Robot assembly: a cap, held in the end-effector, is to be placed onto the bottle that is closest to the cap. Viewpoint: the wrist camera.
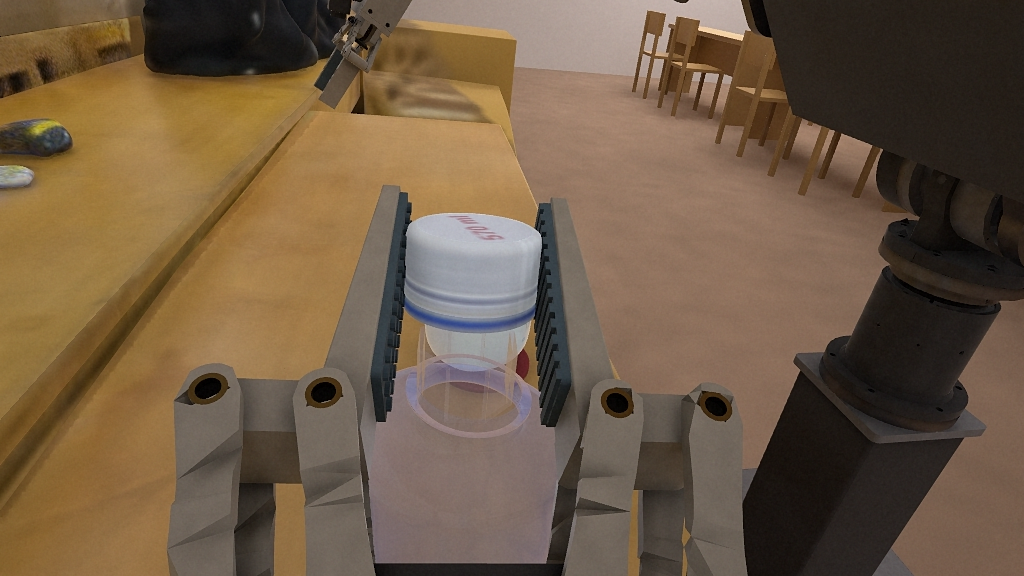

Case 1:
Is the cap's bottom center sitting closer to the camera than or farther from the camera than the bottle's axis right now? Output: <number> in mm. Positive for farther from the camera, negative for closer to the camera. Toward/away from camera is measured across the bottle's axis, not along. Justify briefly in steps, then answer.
Bottom at (470, 306), bottle at (467, 340)
Gap along the axis ≈ 12.2 mm
Pushed straight on, it lands at (467, 344)
Its miss has a component of 4.4 px closer to the camera
Scale that way ≈ 2.15 px/mm
Offset = 4.4 / 2.15 = 2.0 mm
Final answer: -2.0

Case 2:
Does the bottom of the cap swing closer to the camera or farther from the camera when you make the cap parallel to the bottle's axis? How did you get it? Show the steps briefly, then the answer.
Bottom at (470, 306)
20 mm back along its center line: (475, 230)
If it were straight, that would be at (474, 234)
The difference has a component of 5.5 px farther from the camera
At about 1.68 px/mm, that's 5.5 / 1.68 = 3.3 mm
Its rear end leans asin(3.3 / 20) = 9° that way, so its bottom points closer to the camera
Final answer: farther

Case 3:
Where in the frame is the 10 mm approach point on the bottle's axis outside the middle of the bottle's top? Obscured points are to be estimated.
(469, 309)

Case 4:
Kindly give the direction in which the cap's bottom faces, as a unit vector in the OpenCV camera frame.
[-0.09, 0.94, 0.34]

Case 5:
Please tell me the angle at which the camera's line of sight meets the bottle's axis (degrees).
55

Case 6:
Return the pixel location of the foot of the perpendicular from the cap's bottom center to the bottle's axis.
(469, 301)
